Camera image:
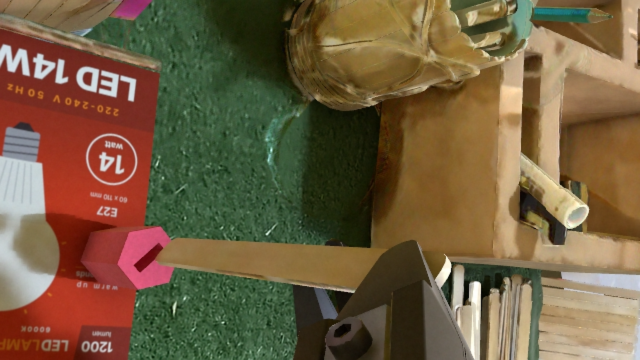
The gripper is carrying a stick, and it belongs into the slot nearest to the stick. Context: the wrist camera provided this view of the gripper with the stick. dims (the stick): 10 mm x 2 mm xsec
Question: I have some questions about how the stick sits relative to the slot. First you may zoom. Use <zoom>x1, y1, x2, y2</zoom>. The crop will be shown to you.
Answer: <zoom>90, 170, 230, 310</zoom>
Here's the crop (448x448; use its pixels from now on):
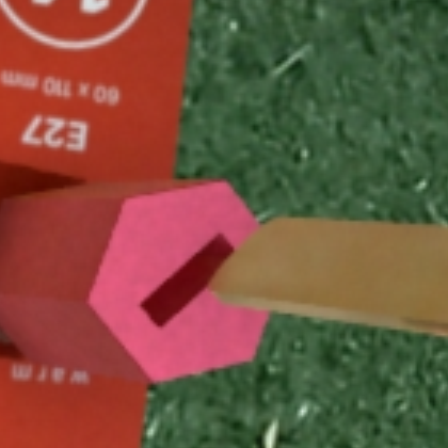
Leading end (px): (239, 259)
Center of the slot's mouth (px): (190, 280)
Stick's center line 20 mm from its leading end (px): (324, 267)
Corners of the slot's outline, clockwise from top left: (138, 304), (220, 231), (240, 256), (159, 329)
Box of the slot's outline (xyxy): [138, 231, 240, 329]
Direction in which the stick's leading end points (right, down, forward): [-0.57, 0.05, 0.82]
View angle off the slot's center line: 22°
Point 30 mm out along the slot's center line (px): (312, 288)
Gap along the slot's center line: 17 mm
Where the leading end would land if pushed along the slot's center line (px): (176, 256)
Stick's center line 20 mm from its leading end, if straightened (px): (327, 263)
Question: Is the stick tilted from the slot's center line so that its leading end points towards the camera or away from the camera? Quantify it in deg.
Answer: 1° away
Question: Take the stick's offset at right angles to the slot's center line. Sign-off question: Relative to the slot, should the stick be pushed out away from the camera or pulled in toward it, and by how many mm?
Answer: Out away from the camera, 2 mm
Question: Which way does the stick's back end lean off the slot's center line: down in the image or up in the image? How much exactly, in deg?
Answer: 1° down
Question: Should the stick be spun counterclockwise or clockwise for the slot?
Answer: Clockwise
